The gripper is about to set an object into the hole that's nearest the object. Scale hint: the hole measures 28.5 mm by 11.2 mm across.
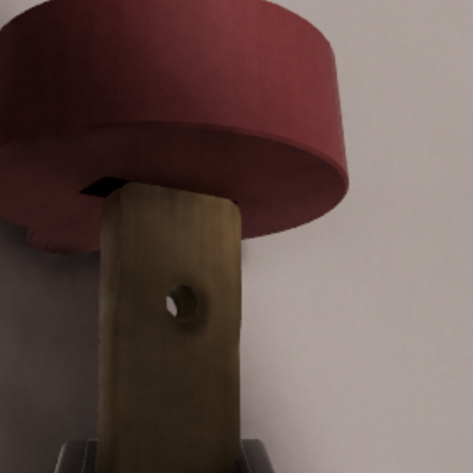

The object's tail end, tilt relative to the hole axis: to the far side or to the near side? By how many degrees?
1° to the near side
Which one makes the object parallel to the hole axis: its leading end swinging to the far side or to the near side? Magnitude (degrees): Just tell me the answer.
1° to the near side
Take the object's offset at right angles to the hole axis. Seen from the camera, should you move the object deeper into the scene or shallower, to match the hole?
Deeper
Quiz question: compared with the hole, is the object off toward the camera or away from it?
Toward it
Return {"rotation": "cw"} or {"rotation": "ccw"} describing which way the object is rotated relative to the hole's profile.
{"rotation": "ccw"}
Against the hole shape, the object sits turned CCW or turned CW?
CCW
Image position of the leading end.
[172, 194]
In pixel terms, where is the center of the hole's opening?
[159, 197]
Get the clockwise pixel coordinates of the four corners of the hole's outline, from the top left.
[76, 192], [104, 175], [239, 202], [207, 216]
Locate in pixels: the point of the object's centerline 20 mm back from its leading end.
[172, 311]
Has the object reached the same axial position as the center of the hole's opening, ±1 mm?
Yes
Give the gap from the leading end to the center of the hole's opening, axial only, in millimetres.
0.3
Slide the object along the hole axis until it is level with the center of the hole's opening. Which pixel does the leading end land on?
[172, 192]
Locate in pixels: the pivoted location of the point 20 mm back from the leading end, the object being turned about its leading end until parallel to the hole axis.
[170, 311]
